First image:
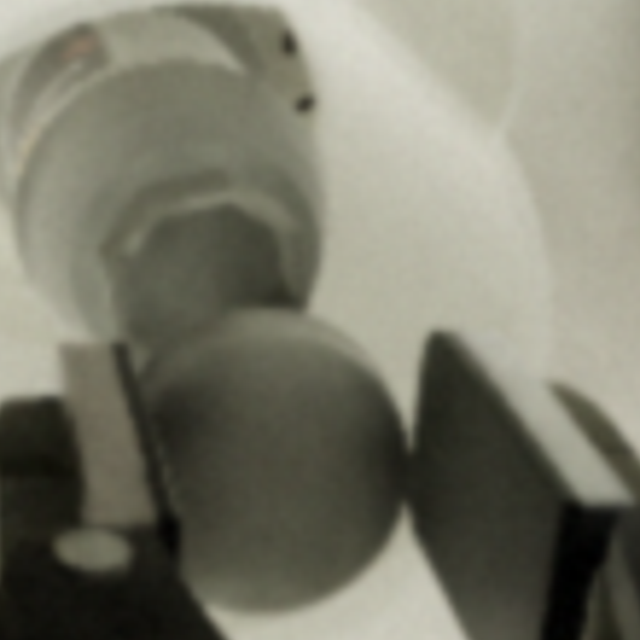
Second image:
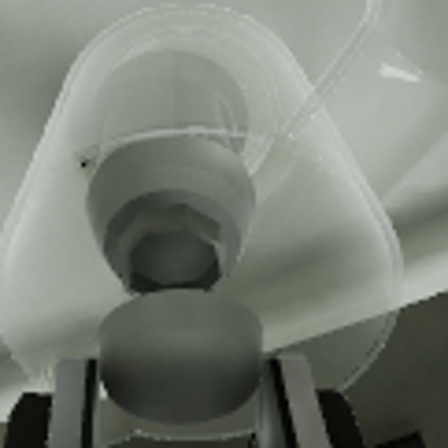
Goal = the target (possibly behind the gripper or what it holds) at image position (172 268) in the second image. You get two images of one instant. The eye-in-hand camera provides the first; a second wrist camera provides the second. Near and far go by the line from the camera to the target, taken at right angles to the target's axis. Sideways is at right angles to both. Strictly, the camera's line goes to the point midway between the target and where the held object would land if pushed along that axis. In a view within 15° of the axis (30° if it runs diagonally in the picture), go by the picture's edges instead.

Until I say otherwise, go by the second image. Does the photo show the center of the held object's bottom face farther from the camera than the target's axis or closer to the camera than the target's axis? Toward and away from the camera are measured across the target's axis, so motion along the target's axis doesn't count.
closer
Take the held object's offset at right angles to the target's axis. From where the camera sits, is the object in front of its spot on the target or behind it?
in front
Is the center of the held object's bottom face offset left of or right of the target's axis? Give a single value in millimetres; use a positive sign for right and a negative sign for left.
1
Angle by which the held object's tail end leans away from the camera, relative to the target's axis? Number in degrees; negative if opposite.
10
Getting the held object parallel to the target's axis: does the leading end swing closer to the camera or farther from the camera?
farther
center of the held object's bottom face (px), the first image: x=255, y=456
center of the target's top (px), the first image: x=209, y=290
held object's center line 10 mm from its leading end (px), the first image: x=276, y=489
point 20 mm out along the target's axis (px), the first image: x=246, y=366
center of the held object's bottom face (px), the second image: x=180, y=343
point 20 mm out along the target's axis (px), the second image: x=174, y=331
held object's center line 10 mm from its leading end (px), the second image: x=181, y=389
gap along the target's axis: 29 mm
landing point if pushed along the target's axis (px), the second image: x=176, y=248
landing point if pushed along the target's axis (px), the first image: x=202, y=334
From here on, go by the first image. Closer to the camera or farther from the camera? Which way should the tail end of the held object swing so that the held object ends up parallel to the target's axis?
farther
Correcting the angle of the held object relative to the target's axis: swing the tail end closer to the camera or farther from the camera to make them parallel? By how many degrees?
farther, 9°
